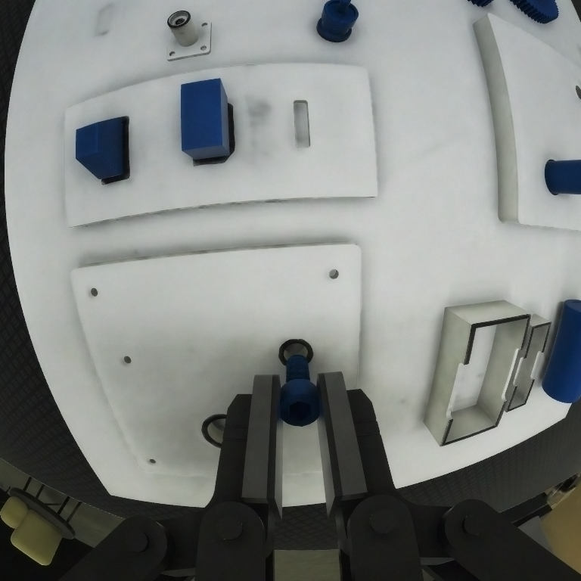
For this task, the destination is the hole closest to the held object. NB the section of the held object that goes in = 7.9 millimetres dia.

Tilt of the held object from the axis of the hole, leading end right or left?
Right

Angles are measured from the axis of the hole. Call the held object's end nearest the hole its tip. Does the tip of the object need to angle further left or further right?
Further left

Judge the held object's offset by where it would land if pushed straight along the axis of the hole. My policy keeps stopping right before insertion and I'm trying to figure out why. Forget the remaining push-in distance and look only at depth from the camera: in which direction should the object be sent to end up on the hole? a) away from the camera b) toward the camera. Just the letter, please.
b

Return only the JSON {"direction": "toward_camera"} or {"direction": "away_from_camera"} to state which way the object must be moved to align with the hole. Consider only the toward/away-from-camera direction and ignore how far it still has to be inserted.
{"direction": "toward_camera"}

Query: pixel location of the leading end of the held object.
[297, 363]

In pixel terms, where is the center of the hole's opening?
[295, 354]

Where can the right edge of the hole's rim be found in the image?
[307, 351]

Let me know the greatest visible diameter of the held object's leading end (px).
22 px

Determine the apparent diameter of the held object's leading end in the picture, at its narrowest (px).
19 px

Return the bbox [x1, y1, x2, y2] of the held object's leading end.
[286, 353, 307, 372]

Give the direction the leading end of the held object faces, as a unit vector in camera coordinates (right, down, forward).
[-0.01, -0.26, 0.97]

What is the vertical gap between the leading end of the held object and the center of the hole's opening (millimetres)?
2.2 mm

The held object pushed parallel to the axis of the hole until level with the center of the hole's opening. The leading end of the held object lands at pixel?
[296, 360]

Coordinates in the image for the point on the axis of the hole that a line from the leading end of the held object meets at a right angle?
[296, 356]

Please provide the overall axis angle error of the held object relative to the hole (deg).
4°
